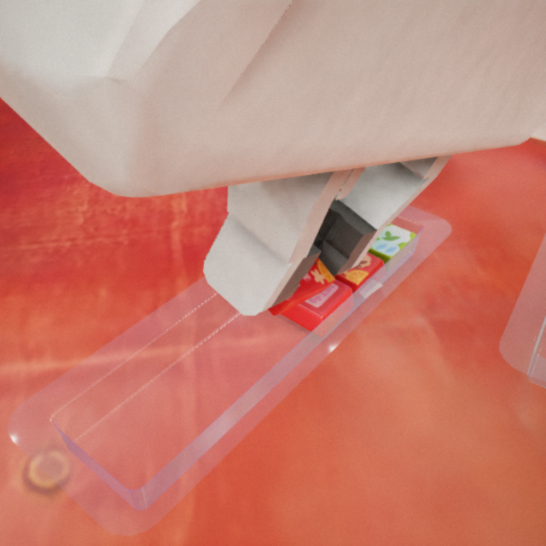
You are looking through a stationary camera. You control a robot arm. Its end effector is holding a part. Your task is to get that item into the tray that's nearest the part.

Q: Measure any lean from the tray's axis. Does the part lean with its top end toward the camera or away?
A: toward
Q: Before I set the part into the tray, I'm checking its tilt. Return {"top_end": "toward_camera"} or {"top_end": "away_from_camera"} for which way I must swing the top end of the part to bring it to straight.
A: {"top_end": "away_from_camera"}
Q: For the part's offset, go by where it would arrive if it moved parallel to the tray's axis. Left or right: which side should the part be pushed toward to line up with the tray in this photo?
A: left
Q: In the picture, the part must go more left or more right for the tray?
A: More left
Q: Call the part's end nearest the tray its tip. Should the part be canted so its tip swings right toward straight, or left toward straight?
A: Right
